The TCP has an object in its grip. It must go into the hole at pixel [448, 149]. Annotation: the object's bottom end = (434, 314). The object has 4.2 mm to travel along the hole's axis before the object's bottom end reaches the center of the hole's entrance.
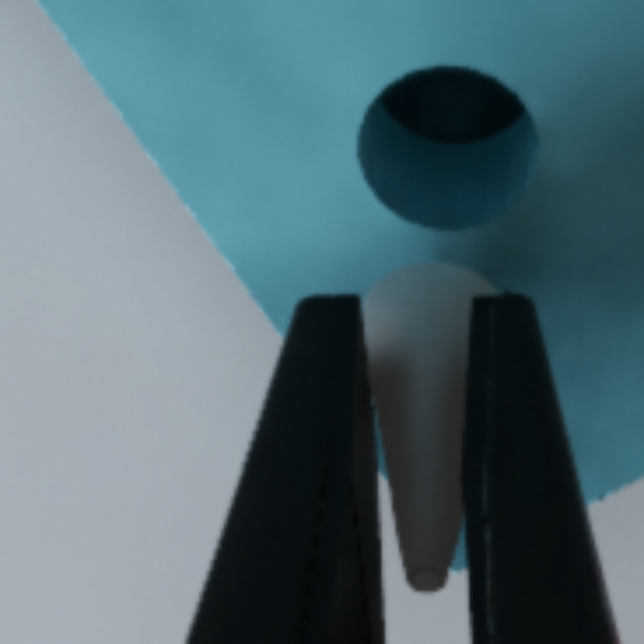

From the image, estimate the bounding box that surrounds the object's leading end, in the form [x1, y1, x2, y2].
[363, 262, 505, 365]
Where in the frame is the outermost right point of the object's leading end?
(505, 319)
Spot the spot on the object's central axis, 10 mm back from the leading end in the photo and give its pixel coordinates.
(429, 447)
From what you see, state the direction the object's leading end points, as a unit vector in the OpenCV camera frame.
[0.07, -0.63, 0.77]
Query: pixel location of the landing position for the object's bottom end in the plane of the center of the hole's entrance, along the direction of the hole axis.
(437, 279)
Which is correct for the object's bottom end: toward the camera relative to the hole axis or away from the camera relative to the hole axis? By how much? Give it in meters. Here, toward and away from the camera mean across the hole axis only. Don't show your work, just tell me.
Away, 0.008 m
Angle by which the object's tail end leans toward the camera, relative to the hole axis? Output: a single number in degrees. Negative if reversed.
-15
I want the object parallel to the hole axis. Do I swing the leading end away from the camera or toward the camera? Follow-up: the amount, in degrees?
Away, 15 degrees
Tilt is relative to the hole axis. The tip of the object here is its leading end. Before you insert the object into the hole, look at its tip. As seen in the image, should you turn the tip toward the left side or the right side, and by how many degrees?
The right side, 2 degrees
